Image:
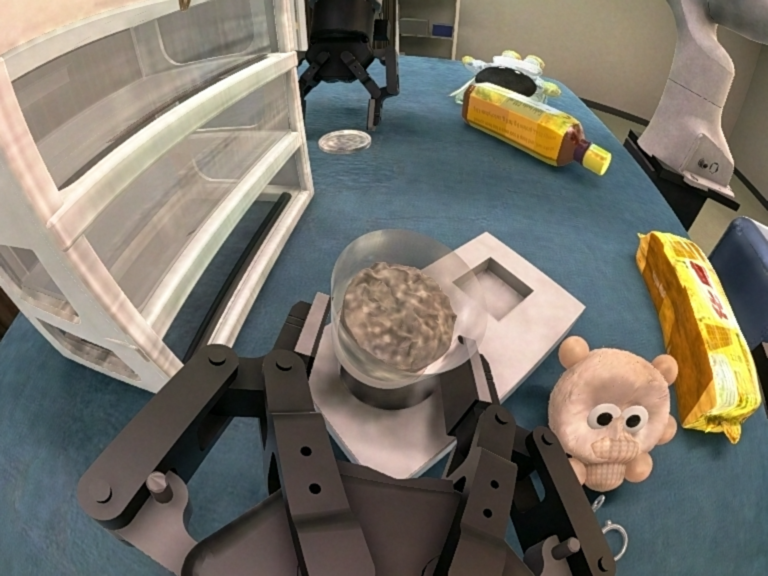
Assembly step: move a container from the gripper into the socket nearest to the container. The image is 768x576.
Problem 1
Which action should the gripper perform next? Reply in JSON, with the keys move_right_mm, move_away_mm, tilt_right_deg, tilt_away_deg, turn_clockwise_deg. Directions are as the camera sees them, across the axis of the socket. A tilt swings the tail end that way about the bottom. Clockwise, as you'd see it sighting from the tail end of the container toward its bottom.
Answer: {"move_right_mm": 4.3, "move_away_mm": -3.7, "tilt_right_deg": -16, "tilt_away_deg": 8, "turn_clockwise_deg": 0}
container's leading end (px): (383, 338)
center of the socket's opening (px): (391, 360)
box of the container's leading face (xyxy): [331, 293, 431, 389]
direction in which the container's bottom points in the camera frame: [-0.28, 0.52, 0.80]
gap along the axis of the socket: 12.9 mm
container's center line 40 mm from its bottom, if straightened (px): (384, 278)
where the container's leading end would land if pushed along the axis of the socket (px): (382, 353)
